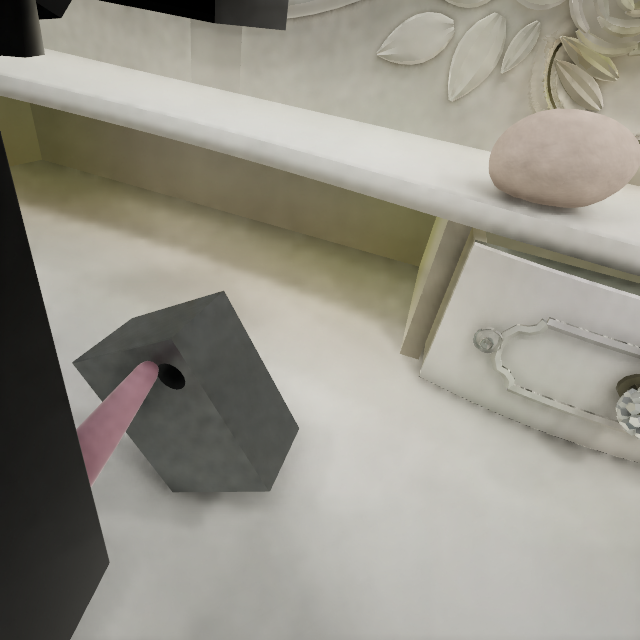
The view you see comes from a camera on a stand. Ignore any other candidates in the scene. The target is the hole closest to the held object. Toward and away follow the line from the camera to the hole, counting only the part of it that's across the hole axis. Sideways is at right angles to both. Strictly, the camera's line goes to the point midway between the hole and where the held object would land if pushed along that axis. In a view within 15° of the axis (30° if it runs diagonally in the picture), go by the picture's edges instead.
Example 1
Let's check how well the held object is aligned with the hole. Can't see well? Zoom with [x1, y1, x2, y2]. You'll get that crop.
[10, 250, 220, 460]
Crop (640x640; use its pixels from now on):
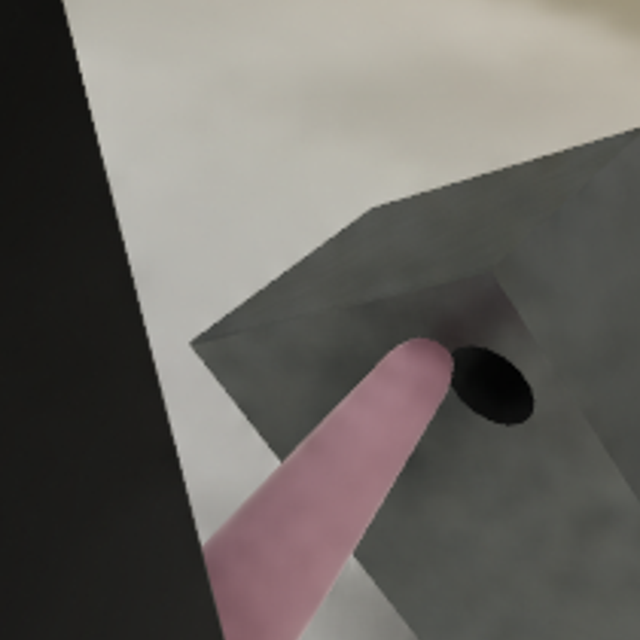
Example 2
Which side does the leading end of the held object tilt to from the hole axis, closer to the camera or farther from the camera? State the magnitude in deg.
Farther, 8 degrees
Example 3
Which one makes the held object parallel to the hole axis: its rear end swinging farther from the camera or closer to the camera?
Farther
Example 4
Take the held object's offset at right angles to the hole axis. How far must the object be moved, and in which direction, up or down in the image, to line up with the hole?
5.5 mm down
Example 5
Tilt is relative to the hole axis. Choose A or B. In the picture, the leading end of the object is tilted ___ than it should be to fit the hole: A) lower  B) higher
B
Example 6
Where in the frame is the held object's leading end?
(433, 352)
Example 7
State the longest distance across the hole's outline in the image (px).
101 px
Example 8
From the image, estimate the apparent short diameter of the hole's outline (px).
61 px
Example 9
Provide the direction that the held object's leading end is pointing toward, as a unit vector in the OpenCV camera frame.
[0.11, -0.51, 0.85]
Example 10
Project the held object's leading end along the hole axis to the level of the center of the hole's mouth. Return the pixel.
(441, 344)
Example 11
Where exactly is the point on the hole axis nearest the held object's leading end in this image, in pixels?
(482, 394)
